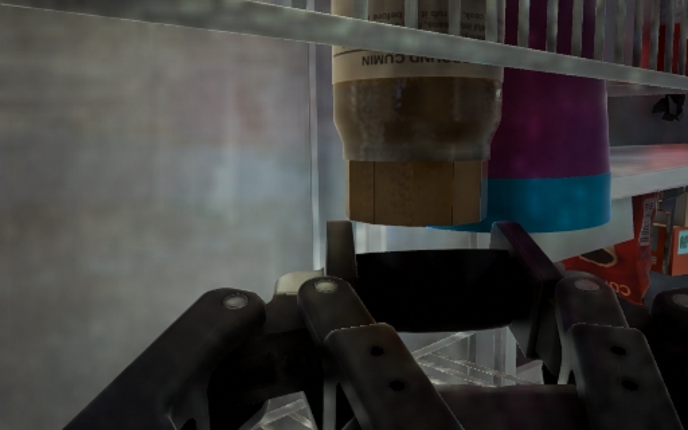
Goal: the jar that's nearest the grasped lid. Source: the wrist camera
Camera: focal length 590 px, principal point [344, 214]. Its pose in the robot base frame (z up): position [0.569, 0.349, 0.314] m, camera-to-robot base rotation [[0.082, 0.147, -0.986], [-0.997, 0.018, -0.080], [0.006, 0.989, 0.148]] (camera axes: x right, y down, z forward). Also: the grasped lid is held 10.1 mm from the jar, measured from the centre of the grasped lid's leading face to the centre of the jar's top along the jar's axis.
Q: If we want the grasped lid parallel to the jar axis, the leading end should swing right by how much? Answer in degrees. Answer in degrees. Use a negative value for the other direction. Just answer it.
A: 3

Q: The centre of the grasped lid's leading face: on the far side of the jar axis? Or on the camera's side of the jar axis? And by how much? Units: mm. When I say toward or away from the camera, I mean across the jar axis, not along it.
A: Can't tell exactly from this view: probably between 3 mm to the camera's side and 7 mm to the far side. I'd look again from closer, or from another side.

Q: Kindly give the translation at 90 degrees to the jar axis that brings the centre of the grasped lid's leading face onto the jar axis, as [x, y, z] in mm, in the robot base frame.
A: [-1.0, 2.8, 0.0]

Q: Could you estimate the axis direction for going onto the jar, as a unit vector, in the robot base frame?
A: [0.00, 0.00, -1.00]

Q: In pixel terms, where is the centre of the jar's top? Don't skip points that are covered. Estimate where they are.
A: [415, 216]

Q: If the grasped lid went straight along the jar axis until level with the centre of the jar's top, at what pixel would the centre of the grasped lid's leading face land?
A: [426, 217]

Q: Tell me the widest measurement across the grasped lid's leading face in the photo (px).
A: 161

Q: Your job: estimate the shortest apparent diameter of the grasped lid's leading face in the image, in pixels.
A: 7

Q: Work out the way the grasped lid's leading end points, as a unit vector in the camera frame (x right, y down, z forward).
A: [-0.03, -0.99, 0.11]

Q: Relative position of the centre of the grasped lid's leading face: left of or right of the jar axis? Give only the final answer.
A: Right

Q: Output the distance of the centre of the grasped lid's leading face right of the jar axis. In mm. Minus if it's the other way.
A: 3

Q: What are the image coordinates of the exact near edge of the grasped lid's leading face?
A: [425, 249]

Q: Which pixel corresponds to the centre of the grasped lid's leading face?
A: [426, 253]

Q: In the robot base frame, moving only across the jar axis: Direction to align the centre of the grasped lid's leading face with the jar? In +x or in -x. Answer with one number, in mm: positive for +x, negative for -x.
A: -1

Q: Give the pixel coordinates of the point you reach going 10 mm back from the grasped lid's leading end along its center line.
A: [427, 290]

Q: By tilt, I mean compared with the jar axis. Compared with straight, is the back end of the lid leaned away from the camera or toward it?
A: Toward the camera

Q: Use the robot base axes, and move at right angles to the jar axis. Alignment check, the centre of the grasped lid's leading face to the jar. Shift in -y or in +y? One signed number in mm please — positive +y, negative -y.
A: 3
